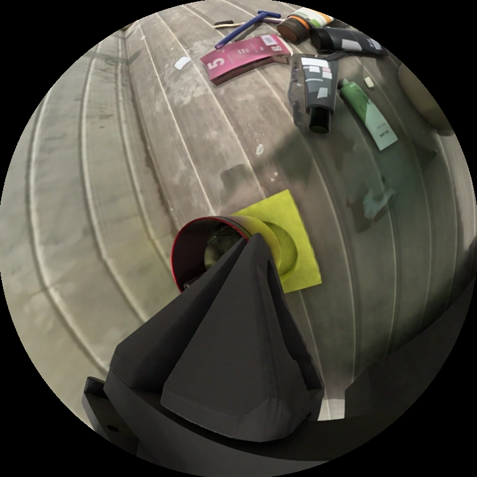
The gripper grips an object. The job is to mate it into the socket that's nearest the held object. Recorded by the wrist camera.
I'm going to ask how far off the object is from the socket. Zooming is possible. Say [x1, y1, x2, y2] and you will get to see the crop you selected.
[160, 170, 310, 320]
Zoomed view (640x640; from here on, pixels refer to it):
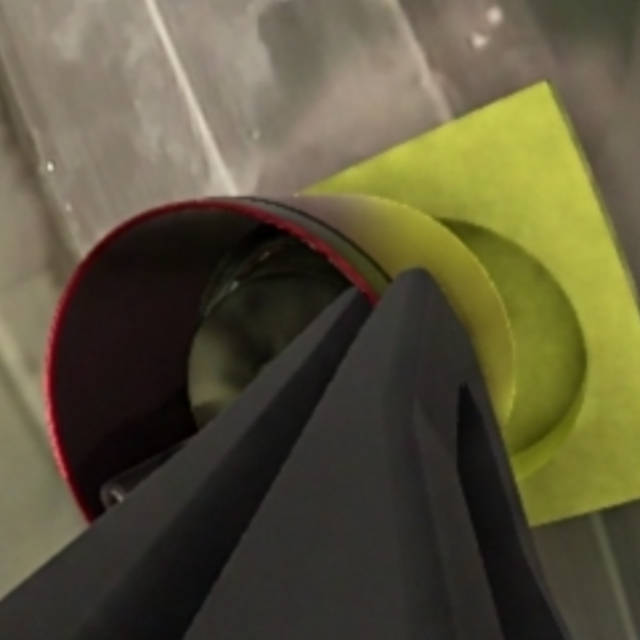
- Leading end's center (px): (352, 361)
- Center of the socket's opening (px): (434, 367)
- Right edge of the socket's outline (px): (586, 386)
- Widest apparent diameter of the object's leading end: 326 px
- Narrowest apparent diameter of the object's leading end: 293 px
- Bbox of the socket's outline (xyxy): [294, 217, 586, 496]
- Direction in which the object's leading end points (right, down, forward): [0.41, -0.13, 0.90]
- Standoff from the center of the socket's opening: 21 mm
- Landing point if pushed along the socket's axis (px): (381, 328)
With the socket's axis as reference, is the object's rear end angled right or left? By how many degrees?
4° left
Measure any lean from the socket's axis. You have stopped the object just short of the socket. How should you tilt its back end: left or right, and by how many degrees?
Right, 4°
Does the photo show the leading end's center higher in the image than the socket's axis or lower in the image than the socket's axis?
Higher
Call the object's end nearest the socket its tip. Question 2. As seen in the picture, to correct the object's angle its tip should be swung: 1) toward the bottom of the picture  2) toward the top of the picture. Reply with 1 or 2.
2
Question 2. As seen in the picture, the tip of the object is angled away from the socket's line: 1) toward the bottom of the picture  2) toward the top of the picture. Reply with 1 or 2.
1
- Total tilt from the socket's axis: 9°
